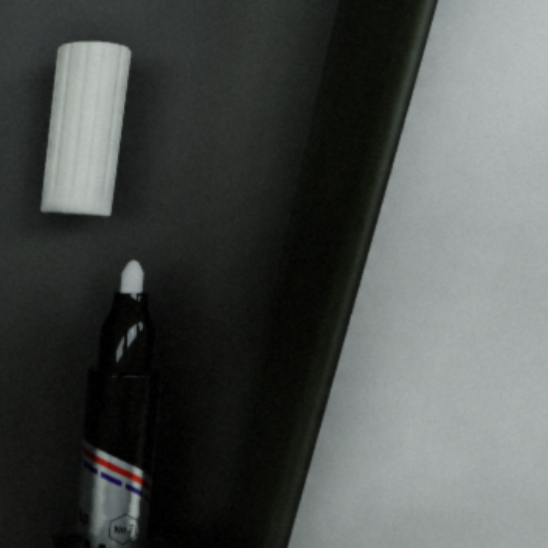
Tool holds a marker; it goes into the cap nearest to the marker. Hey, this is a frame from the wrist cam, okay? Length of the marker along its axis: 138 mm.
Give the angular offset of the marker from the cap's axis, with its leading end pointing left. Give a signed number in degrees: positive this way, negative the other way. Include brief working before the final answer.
Leading end at (133, 259)
50 mm back along its center line: (113, 502)
If it were straight, that would be at (98, 498)
The difference has a component of 15.3 px right
At about 4.62 px/mm, that's 15.3 / 4.62 = 3.3 mm
Its rear end leans asin(3.3 / 50) = 4° that way, so its leading end points left
Answer: 4

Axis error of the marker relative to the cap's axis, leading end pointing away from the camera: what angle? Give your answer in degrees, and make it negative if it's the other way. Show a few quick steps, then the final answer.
Leading end at (133, 259)
50 mm back along its center line: (113, 502)
If it were straight, that would be at (98, 498)
The difference has a component of 2.2 px towards the camera
At about 1.6 px/mm, that's 2.2 / 1.6 = 1.4 mm
Its rear end leans asin(1.4 / 50) = 2° that way, so its leading end points away from the camera
Answer: 2

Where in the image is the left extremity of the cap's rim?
(45, 212)

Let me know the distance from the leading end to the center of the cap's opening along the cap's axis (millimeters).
7.4 mm

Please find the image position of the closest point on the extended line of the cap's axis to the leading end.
(70, 254)

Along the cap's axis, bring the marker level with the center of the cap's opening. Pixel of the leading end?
(139, 218)

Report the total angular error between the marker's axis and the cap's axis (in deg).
4°
